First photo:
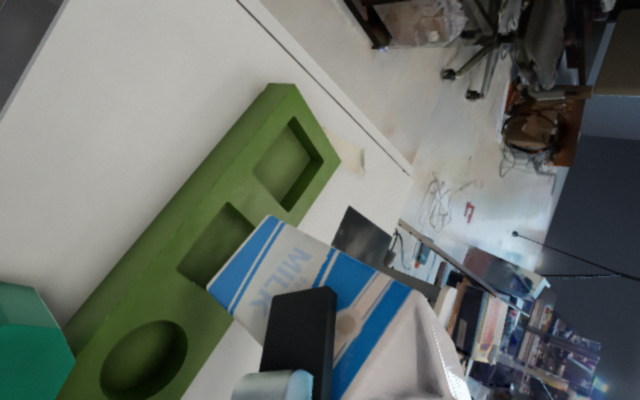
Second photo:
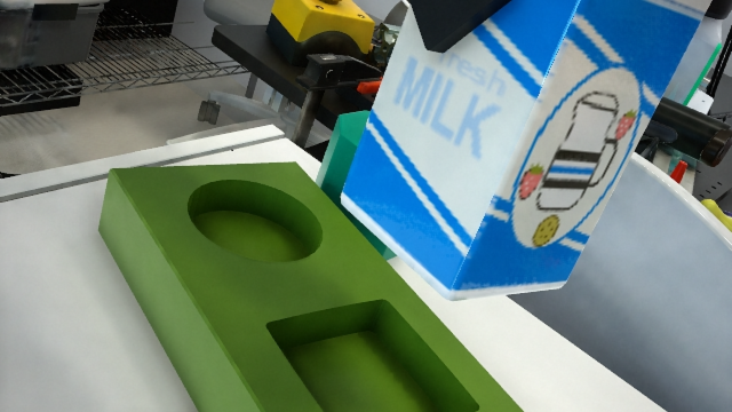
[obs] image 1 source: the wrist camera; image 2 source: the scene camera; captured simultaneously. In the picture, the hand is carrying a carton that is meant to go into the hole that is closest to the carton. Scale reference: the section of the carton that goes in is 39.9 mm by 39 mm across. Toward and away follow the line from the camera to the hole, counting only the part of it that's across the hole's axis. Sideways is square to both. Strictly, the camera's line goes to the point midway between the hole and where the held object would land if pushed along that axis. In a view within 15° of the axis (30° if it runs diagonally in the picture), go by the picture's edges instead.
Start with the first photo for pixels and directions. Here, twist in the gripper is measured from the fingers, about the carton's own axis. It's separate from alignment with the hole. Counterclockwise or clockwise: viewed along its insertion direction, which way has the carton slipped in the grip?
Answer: It has slipped clockwise in the grip.
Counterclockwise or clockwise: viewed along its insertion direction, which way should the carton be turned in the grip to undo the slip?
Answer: It should be turned counterclockwise in the grip.
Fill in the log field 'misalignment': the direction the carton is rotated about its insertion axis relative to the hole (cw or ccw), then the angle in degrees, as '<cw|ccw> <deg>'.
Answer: cw 2
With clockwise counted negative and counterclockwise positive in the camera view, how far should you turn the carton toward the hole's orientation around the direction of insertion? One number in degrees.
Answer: +2°
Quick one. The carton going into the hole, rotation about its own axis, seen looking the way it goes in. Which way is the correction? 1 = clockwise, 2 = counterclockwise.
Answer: 2
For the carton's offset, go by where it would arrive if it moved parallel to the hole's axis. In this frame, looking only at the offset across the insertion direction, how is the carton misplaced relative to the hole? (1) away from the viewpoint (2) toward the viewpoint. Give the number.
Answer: 2
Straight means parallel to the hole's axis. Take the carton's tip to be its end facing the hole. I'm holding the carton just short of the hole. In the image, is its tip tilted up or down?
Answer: Up
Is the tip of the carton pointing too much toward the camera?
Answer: No
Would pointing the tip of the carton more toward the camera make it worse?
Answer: No
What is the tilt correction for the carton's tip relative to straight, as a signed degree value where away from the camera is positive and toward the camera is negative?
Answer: -5°
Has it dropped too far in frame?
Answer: No
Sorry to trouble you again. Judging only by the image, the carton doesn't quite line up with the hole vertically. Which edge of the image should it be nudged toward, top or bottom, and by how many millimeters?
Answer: Bottom, 0.9 mm
